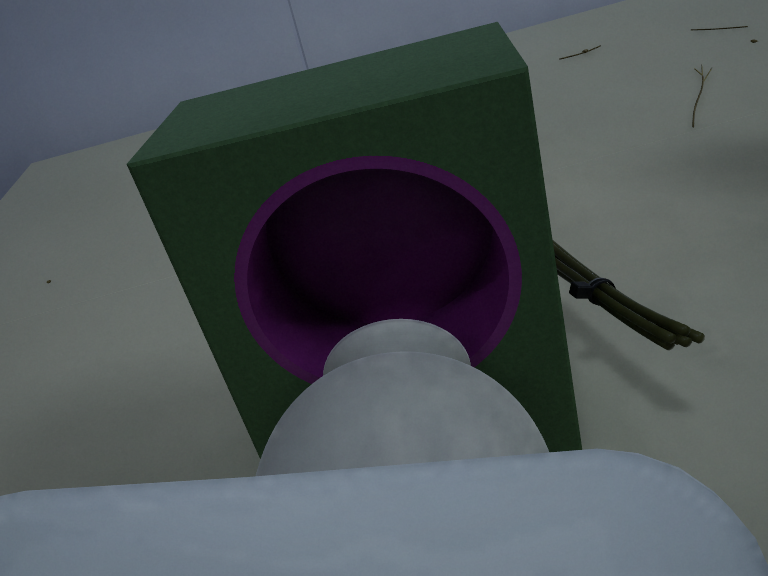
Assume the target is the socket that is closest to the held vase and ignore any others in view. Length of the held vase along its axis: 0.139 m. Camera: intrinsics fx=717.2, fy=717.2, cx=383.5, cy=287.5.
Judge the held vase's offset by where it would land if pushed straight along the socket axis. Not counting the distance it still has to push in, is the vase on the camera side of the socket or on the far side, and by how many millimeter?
On the far side, 28.2 mm.
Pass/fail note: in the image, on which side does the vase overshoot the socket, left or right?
Right
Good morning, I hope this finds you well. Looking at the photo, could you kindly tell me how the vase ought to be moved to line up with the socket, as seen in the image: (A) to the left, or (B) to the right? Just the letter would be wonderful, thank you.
A
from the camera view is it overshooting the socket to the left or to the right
to the right
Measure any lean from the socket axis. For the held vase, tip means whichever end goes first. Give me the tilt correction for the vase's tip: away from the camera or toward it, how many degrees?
Away from the camera, 5°
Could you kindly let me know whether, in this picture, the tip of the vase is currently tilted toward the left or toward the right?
The tip is tilted toward the left.
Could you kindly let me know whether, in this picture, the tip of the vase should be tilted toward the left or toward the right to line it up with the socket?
The tip should be tilted toward the right.
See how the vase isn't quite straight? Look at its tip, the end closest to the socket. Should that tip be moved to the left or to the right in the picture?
Right
